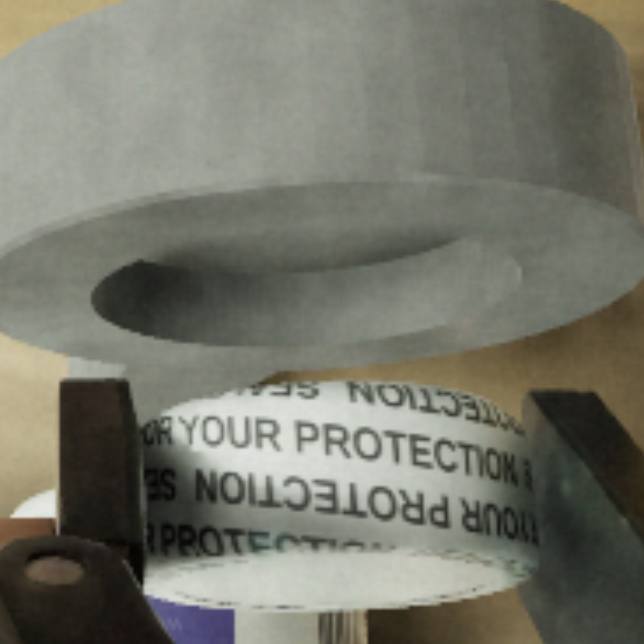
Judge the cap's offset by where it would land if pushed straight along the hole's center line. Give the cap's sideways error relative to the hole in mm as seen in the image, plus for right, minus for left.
+1 mm
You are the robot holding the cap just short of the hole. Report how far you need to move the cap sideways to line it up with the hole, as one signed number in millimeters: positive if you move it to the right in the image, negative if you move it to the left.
-1 mm
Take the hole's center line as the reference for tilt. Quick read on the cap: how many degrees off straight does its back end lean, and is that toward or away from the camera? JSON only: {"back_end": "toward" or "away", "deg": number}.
{"back_end": "toward", "deg": 2.9}
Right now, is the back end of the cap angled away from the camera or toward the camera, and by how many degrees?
Toward the camera, 2.9 degrees
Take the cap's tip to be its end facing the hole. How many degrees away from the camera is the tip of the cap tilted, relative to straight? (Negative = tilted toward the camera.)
2.9°
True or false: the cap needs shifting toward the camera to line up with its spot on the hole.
False
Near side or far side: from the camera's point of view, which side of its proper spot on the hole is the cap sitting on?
Near side
